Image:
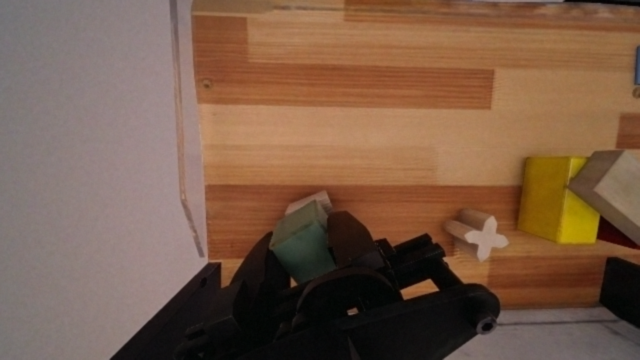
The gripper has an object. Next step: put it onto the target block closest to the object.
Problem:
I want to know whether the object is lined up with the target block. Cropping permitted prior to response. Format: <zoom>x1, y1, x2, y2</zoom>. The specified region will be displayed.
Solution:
<zoom>250, 160, 370, 280</zoom>
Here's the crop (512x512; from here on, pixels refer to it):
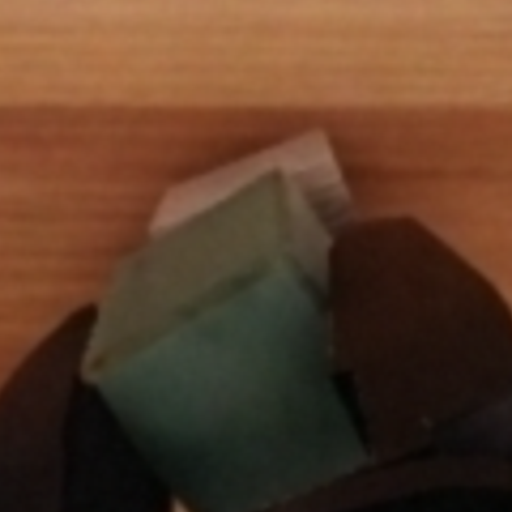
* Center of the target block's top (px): (275, 280)
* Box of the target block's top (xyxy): [144, 153, 403, 403]
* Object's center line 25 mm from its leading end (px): (250, 390)
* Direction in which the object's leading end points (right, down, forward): [-0.05, -0.24, 0.97]
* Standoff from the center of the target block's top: 3.1 mm
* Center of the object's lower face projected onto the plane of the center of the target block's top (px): (252, 284)

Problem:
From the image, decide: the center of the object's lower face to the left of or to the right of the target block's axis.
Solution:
Left

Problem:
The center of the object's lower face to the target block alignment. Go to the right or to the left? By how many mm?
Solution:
Right, 3.5 mm

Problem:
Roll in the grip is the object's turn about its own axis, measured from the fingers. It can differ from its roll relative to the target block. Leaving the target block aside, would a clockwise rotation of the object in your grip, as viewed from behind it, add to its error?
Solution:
No

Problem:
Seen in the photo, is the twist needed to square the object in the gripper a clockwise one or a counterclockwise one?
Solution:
It's a clockwise twist.

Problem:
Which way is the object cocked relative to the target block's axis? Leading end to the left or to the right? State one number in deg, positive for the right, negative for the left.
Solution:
0

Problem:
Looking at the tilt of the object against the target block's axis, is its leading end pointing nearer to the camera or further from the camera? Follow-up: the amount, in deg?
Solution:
Nearer, 9 deg

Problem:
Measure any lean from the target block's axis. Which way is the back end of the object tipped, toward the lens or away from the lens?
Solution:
Away from the lens

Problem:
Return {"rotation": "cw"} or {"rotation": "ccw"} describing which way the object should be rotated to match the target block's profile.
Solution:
{"rotation": "cw"}

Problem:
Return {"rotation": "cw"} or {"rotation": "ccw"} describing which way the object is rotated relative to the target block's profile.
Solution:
{"rotation": "ccw"}

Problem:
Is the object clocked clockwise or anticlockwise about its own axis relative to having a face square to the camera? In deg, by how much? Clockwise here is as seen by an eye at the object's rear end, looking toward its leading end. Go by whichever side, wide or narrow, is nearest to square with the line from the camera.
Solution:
Anticlockwise, 33 deg
